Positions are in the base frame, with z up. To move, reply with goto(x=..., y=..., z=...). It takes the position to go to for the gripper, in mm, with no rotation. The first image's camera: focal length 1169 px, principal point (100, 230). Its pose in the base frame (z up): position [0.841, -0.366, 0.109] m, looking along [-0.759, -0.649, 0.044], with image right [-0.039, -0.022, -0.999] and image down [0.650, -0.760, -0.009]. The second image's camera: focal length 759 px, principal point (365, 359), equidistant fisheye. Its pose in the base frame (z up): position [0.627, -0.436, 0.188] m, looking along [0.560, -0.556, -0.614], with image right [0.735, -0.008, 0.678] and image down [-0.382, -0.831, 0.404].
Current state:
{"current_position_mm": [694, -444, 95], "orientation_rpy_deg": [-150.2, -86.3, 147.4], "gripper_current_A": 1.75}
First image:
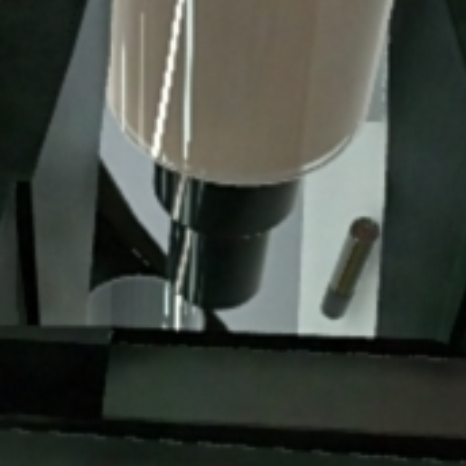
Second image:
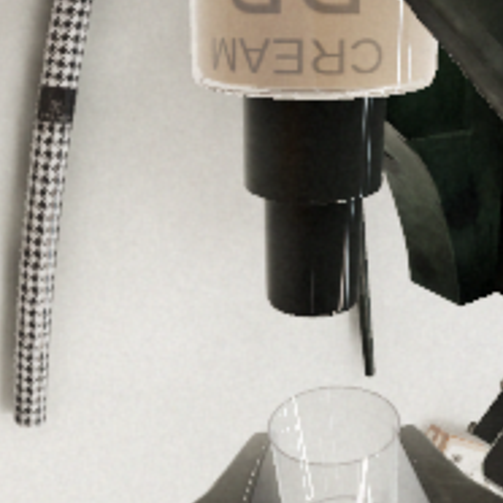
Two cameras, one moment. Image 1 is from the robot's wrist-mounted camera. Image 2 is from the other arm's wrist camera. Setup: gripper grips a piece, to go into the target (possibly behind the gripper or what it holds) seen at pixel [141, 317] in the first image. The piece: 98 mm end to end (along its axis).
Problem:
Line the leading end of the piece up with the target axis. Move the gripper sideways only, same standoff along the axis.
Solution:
goto(x=688, y=-443, z=106)
